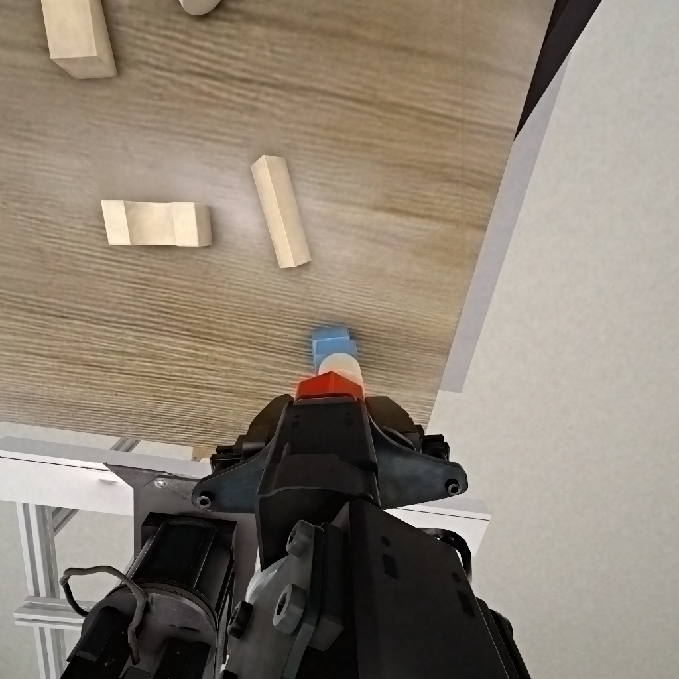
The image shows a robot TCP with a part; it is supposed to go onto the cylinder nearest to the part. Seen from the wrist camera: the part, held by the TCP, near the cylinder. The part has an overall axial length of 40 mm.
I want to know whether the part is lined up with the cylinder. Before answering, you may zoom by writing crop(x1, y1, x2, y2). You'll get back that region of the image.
crop(260, 350, 390, 480)
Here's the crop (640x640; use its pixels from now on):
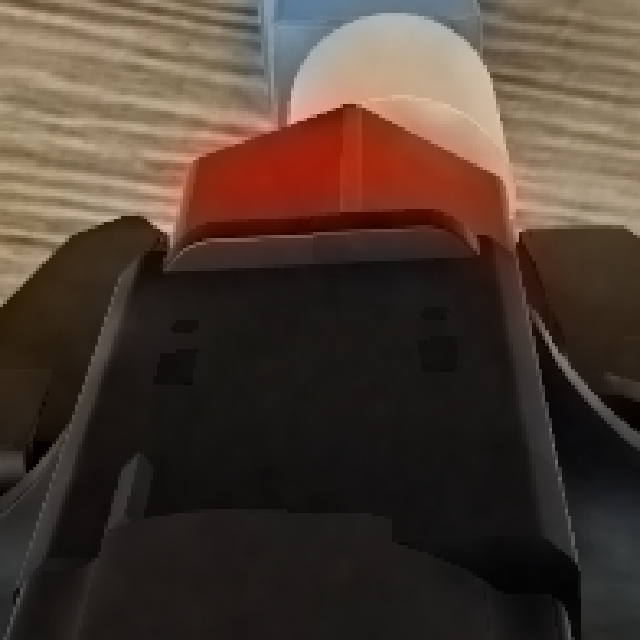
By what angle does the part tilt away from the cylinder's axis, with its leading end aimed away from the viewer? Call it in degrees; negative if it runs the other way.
-1
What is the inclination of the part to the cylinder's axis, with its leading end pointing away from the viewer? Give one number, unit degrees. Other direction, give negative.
-1
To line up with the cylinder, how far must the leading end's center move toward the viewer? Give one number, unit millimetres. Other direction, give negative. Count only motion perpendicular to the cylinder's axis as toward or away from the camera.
4.5
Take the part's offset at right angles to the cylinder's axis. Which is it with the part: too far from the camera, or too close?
Too far from the camera, 4.5 mm.
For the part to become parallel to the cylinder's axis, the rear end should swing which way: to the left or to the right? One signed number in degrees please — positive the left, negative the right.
-1
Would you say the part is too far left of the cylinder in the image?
Yes
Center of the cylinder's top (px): x=399, y=205
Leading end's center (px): x=355, y=248
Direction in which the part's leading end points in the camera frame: [-0.02, -0.32, 0.95]
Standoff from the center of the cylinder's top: 2.1 mm
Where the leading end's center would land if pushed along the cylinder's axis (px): x=355, y=240
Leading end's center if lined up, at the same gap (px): x=400, y=213
